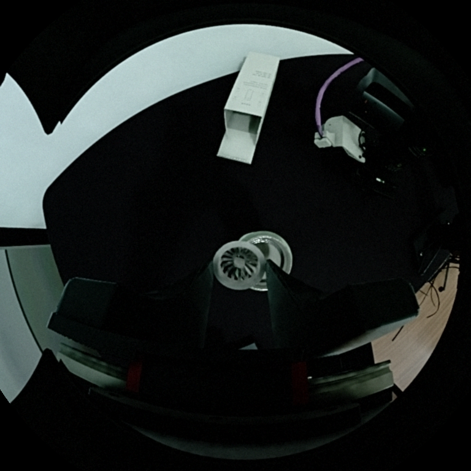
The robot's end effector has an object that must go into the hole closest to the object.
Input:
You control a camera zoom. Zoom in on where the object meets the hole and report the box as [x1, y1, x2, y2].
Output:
[150, 150, 320, 320]
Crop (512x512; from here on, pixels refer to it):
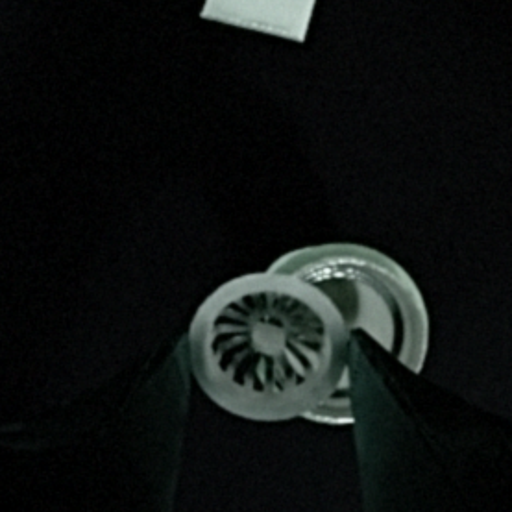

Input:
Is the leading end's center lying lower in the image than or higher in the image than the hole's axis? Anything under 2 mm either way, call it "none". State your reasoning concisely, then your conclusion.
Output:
Leading end at (269, 327), hole at (346, 342)
Gap along the axis ≈ 7.1 mm
Pushed straight in, it lands at (269, 324)
Its miss has a component of 18.2 px up in the image
Scale that way ≈ 3.29 px/mm
Offset = 18.2 / 3.29 = 5.5 mm
Answer: Higher

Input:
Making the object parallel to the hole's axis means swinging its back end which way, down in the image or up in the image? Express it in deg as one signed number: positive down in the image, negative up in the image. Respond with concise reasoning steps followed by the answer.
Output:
Leading end at (269, 327)
10 mm back along its center line: (268, 341)
If it were straight, that would be at (269, 331)
The difference has a component of 9.8 px down in the image
At about 3.64 px/mm, that's 9.8 / 3.64 = 2.7 mm
Its back end leans asin(2.7 / 10) = 16° that way, so its leading end points up in the image
Answer: -16

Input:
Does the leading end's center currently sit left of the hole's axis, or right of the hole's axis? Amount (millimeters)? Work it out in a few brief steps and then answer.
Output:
Leading end at (269, 327), hole at (346, 342)
Gap along the axis ≈ 7.1 mm
Pushed straight in, it lands at (269, 324)
Its miss has a component of 76.7 px left
Scale that way ≈ 3.32 px/mm
Offset = 76.7 / 3.32 = 23.1 mm
Answer: 23.1 mm left

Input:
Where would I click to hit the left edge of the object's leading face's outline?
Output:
(216, 326)

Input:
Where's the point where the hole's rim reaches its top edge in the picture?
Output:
(346, 262)

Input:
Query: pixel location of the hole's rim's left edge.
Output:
(266, 342)

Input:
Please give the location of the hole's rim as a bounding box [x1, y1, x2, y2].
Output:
[267, 263, 422, 417]

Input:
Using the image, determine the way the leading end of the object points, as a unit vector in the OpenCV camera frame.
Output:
[0.05, -0.27, 0.96]

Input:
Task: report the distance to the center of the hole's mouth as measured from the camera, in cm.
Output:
17.8 cm
